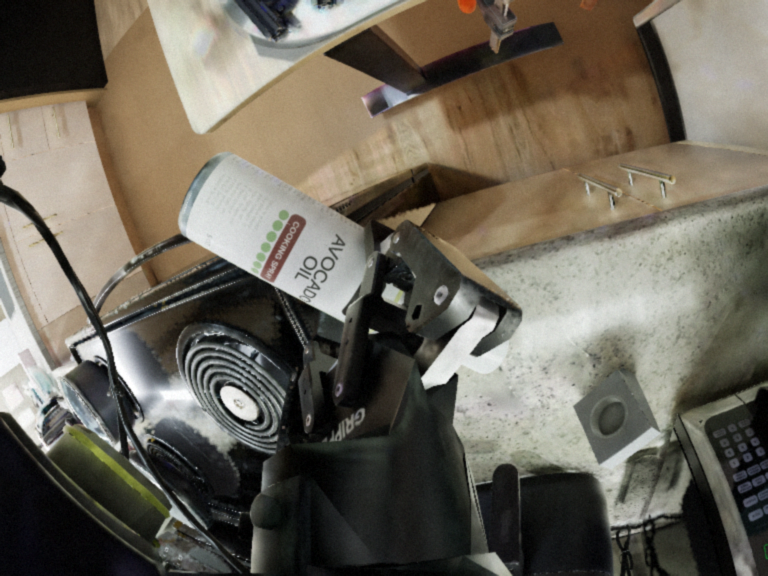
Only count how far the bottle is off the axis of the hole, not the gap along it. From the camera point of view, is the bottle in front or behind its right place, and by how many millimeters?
Behind, 15 mm

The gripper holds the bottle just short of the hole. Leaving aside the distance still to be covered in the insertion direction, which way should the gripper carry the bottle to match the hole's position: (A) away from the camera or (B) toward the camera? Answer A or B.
B
